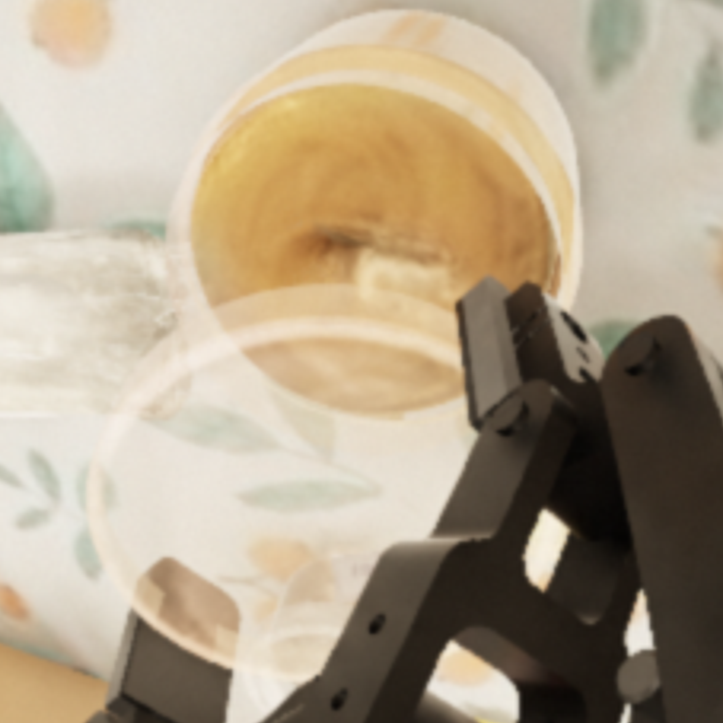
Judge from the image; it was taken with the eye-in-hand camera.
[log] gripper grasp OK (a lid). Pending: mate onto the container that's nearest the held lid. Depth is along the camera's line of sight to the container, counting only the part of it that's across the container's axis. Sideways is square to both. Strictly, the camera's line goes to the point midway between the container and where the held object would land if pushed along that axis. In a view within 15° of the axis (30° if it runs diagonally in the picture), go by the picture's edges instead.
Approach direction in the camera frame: [0.17, -0.52, 0.84]
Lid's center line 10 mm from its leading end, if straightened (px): (314,528)
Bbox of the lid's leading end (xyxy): [98, 284, 555, 646]
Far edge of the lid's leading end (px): (266,641)
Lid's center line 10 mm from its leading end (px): (327,530)
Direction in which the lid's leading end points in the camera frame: [-0.05, -0.54, 0.84]

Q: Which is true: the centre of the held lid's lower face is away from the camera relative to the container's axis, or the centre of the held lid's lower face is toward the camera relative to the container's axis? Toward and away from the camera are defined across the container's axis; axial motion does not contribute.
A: Away

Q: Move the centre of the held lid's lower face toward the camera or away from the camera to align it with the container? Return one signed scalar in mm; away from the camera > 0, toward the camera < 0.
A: -28
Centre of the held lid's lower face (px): (327,493)
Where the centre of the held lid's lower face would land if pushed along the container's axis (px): (363,392)

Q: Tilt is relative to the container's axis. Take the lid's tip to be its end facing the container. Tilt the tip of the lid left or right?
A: Right

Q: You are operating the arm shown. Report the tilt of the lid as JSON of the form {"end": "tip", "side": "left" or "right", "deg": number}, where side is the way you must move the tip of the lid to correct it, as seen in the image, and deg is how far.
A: {"end": "tip", "side": "right", "deg": 13}
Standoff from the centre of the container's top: 35 mm
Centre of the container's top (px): (364,258)
